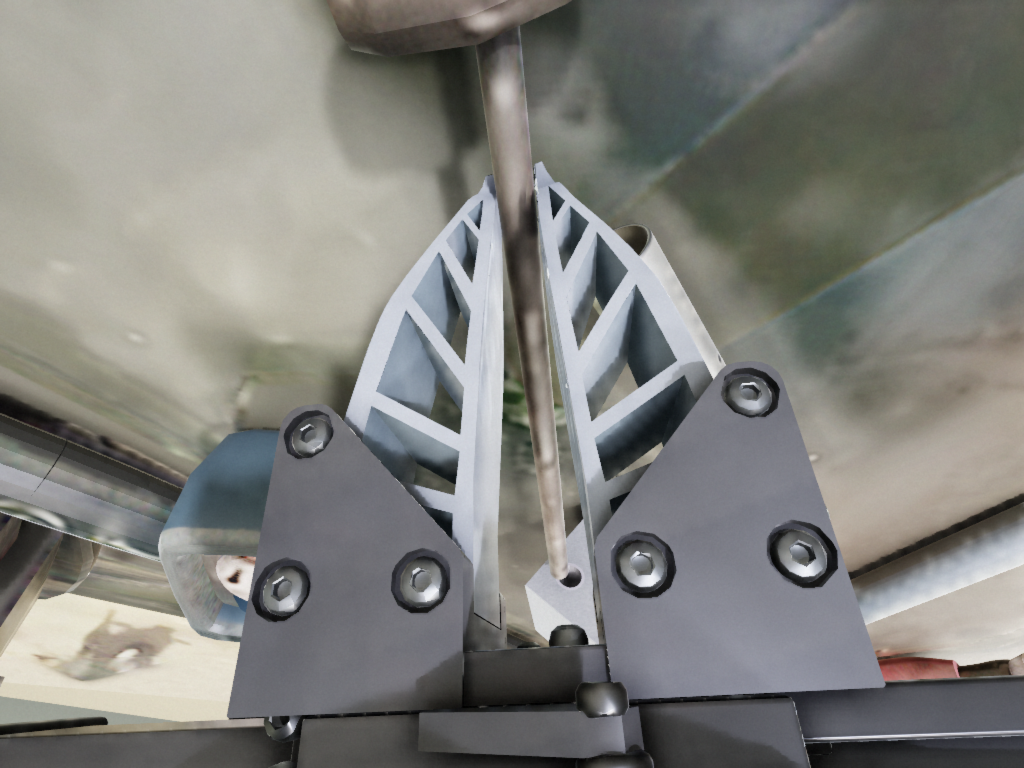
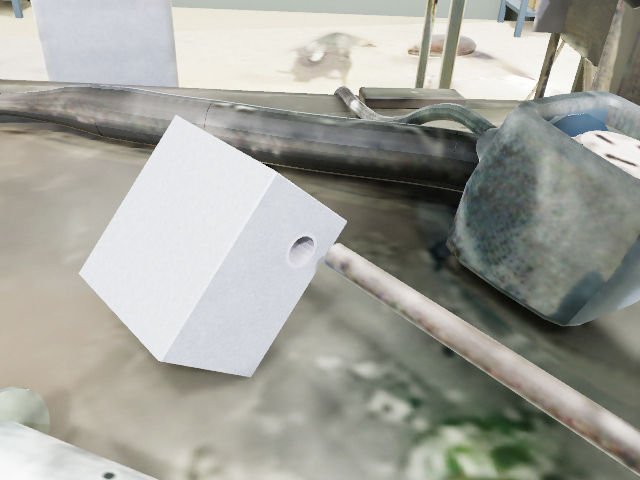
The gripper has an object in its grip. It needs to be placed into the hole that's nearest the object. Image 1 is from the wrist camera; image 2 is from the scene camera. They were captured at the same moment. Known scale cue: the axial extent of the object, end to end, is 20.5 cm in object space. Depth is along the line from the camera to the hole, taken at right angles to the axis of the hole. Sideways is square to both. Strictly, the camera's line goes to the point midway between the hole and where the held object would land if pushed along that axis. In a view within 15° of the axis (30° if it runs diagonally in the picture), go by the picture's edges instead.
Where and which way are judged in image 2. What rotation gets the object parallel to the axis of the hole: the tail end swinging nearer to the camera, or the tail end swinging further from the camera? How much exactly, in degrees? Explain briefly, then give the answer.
If it were straight, the object would be seen about 55° from end-on
It's seen about 56° from end-on
Its tail end leans 56 - 55 = 1° further from the camera, so its leading end points nearer to the camera
=> 1° nearer
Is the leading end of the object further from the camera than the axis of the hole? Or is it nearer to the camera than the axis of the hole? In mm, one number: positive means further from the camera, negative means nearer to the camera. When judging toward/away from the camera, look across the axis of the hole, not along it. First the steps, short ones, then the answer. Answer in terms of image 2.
Image 2: leading end at [332, 253], hole at [301, 250]
Image 1: leading end at [559, 571], hole at [569, 576]
Let g be the gap along the axis, d the offset away from image 2's camera, and s the offset downward in image 2
s ≈ -4.0 mm
In image 2 it looks 7.5 mm out along the axis: 0.79 g + 0.61 d + 0.01 s = 7.5
In image 1 it looks -3.8 mm across the axis (right is positive): -0.69 d + 0.72 s = -3.8
Solving: g = 8.5 mm, d = 1.3 mm
=> 1.3
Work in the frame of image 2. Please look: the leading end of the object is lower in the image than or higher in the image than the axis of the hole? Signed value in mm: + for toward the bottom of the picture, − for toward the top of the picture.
-4.0
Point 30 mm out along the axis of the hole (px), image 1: [565, 538]
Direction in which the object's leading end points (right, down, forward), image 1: [0.13, 0.71, 0.69]
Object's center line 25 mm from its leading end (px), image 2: [402, 298]
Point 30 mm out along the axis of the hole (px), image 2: [380, 303]
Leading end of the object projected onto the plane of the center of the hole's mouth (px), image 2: [311, 240]
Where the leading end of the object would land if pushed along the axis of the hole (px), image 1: [560, 581]
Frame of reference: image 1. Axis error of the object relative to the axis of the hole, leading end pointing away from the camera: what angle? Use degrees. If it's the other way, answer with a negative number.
-1
